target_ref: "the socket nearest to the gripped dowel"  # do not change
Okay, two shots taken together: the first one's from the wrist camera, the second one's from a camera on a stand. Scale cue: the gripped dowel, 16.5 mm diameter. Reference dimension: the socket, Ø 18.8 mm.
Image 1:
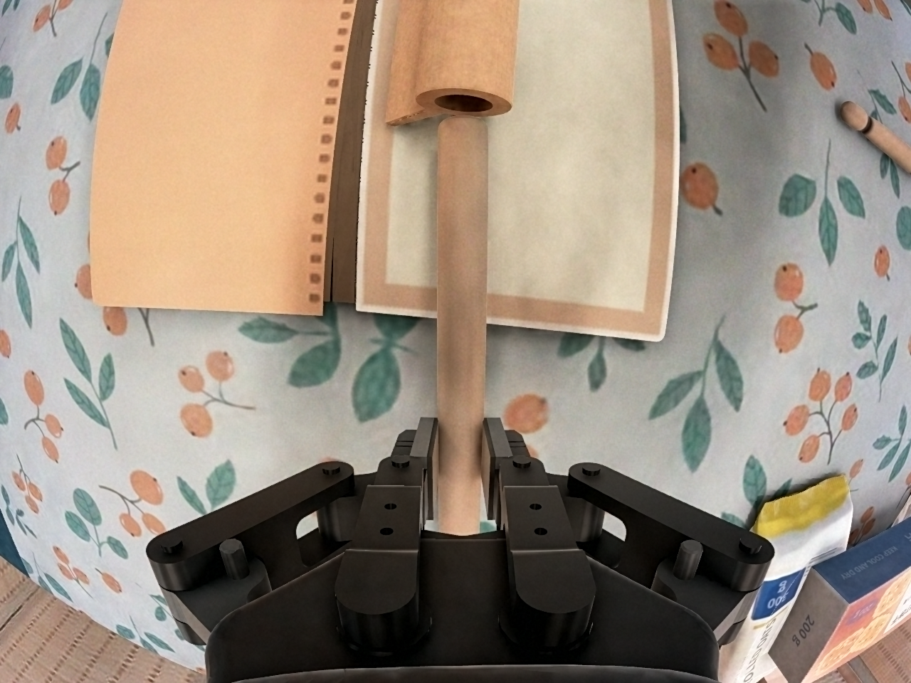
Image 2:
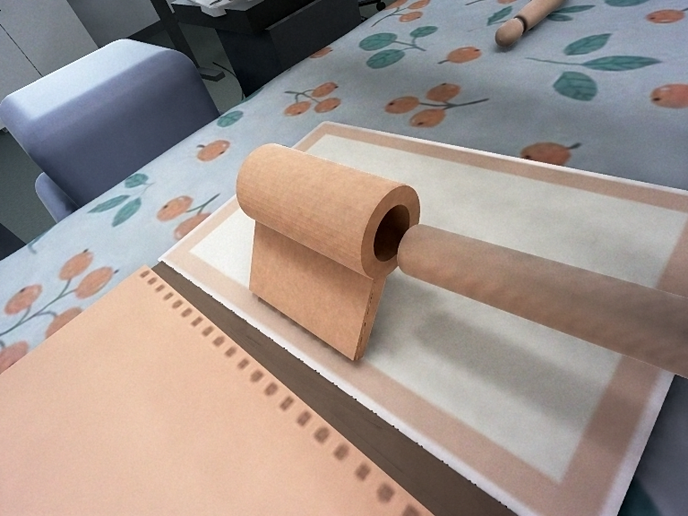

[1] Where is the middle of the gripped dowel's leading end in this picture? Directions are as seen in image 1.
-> (463, 117)
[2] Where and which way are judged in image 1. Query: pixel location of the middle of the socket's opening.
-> (463, 103)
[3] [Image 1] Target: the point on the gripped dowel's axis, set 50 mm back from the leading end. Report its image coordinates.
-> (462, 264)
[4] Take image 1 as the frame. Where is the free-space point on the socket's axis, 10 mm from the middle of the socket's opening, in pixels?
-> (460, 132)
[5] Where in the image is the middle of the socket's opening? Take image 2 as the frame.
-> (392, 233)
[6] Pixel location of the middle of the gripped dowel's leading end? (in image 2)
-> (403, 246)
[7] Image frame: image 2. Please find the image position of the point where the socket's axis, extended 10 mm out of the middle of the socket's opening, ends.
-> (419, 244)
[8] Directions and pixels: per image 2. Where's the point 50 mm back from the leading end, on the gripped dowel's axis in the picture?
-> (579, 303)
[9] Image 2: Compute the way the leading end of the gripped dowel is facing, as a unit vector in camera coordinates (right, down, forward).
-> [-0.78, -0.30, 0.55]
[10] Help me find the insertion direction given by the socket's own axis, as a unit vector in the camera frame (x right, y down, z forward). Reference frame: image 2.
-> [-0.74, -0.37, 0.57]
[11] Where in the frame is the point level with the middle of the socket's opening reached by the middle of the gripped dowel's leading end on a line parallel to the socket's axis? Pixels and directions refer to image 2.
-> (394, 242)
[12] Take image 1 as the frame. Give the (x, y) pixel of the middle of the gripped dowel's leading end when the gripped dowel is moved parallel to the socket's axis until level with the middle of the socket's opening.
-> (464, 107)
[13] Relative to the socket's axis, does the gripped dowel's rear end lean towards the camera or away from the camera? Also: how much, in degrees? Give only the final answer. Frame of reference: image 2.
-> Away, 1°
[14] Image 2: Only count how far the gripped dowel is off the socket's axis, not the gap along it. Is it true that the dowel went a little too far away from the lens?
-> Yes
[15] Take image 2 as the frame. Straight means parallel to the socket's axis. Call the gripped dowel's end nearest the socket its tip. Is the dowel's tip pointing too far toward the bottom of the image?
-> Yes
